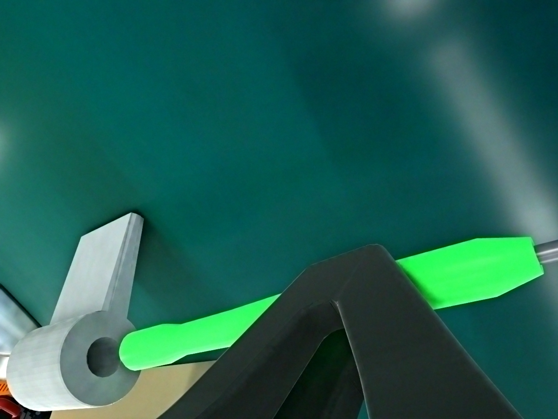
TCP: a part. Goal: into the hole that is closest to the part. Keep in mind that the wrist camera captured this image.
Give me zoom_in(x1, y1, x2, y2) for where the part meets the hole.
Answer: zoom_in(30, 219, 230, 419)
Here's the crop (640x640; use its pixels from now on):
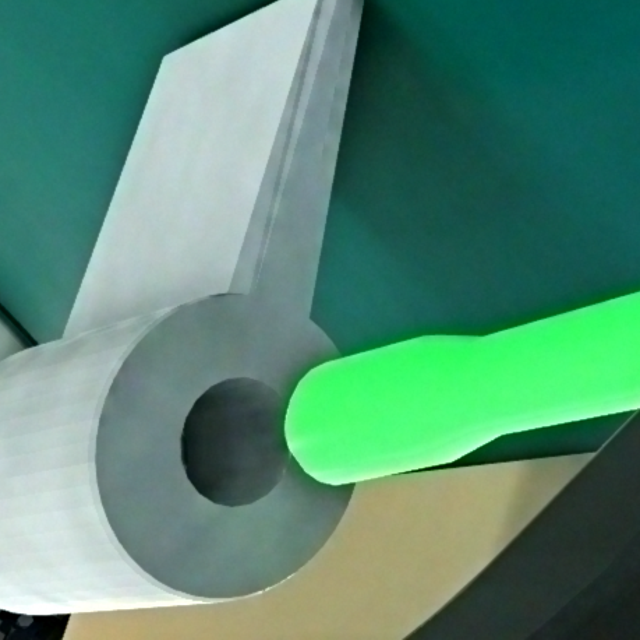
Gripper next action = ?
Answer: Swing the part's tail end 4° closer to the camera, pivoting on its leading end. Then push it straight in.
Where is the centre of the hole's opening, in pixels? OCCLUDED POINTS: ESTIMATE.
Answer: [238, 441]
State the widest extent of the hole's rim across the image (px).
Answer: 131 px
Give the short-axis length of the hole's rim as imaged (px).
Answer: 112 px
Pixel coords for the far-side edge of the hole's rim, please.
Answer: [294, 430]
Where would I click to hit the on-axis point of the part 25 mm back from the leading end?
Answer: [561, 369]
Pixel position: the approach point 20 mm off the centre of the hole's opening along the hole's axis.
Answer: [398, 411]
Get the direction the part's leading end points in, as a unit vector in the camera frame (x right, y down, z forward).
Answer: [-0.80, 0.31, 0.51]
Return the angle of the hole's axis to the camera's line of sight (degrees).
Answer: 31°
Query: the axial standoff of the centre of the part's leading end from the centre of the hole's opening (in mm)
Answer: 9 mm
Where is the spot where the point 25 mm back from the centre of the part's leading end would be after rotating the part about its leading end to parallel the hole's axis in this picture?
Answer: [543, 385]
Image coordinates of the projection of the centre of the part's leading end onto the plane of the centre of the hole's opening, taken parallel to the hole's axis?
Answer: [244, 440]
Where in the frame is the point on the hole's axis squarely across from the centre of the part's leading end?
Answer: [308, 428]
